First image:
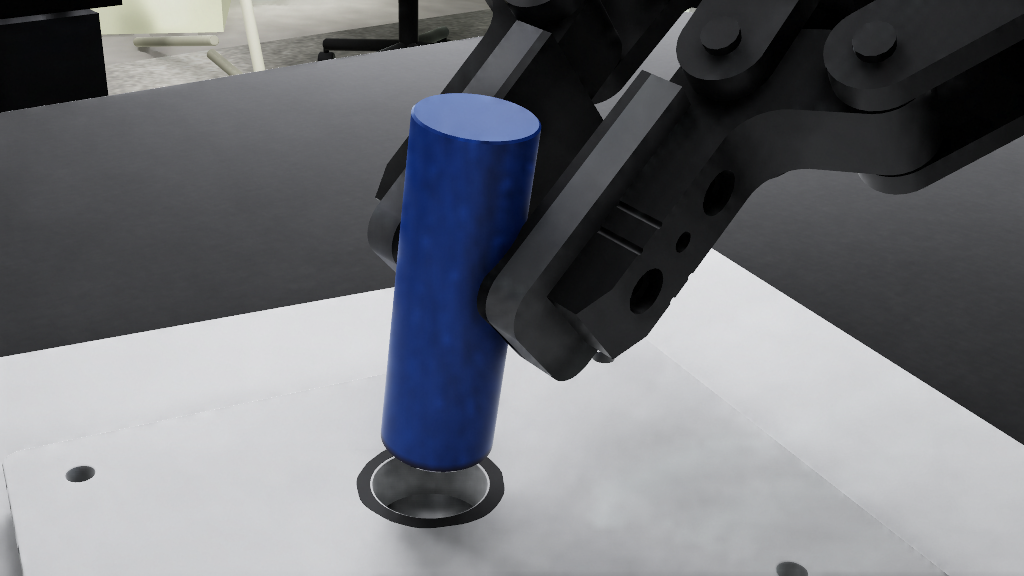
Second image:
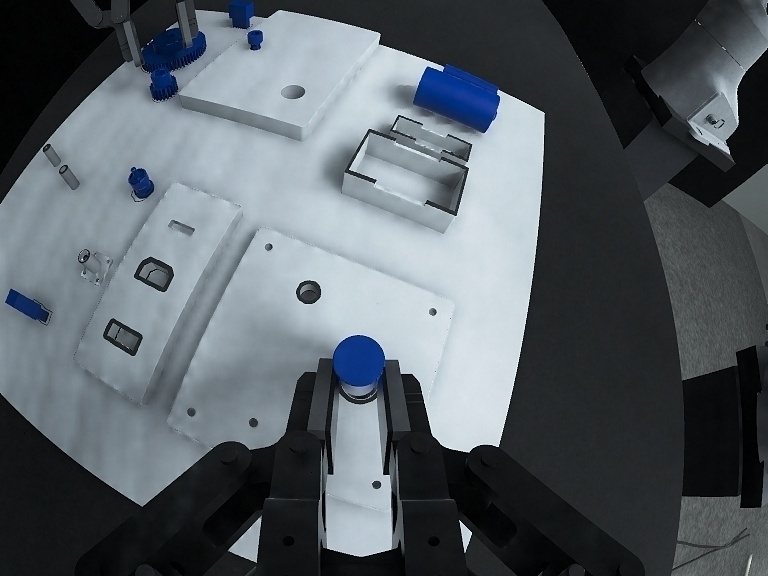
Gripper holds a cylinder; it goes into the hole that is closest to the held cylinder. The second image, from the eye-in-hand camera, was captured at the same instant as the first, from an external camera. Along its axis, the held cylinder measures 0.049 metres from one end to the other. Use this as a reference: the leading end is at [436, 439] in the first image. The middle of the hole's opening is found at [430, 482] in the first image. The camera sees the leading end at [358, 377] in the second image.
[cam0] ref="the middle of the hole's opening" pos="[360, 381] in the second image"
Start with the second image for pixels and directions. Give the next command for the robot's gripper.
Swing the cylinder's back end 7° right, pivoting on its leading end. Move the cylinder 1.9 mm right. Then push it straight in.
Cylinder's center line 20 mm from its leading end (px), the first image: [451, 319]
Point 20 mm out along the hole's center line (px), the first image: [430, 362]
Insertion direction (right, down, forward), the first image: [-0.03, 0.90, 0.43]
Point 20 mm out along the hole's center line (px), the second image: [366, 375]
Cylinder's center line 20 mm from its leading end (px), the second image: [358, 372]
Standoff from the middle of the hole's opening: 8.5 mm
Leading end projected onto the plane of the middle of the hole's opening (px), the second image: [356, 380]
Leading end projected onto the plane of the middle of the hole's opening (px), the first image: [436, 488]
